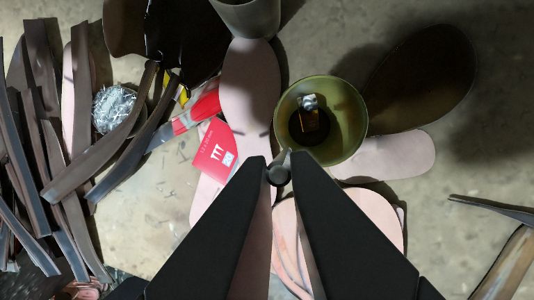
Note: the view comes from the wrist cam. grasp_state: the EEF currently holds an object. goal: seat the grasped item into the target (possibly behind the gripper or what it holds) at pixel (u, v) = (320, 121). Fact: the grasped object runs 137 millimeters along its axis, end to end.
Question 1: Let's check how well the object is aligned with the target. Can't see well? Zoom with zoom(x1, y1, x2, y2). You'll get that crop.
zoom(140, 0, 420, 280)
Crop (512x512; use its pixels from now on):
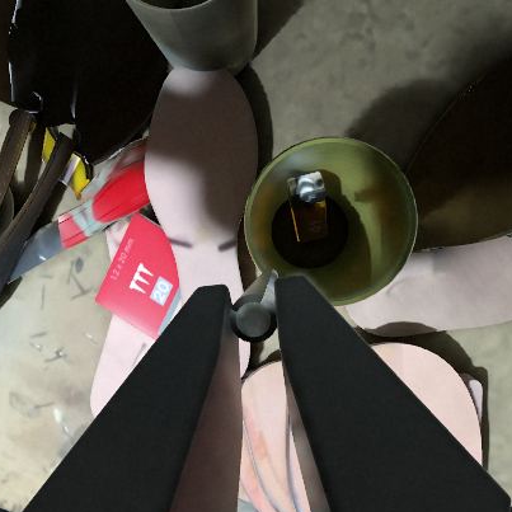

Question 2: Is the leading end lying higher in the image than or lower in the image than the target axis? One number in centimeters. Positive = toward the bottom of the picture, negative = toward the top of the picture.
2.19

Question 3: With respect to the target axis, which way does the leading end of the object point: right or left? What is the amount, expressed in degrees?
Right, 0.3°

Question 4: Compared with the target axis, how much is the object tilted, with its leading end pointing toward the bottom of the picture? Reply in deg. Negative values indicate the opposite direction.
1.4
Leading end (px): [270, 274]
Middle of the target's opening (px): [329, 222]
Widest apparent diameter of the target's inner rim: 165 px
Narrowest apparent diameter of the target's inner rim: 161 px
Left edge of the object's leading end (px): [263, 274]
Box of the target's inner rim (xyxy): [249, 140, 412, 302]
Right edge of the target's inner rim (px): [413, 222]
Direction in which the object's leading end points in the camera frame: [0.10, -0.04, 0.99]

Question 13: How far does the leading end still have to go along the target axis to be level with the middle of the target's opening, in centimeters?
Can't tell exactly when looking along the axis: about 0.00 to 1.70 cm. A side view would settle it.
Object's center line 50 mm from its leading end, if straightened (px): [269, 285]
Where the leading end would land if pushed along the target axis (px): [270, 273]
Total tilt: 1.4°
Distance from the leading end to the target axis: 3.33 cm
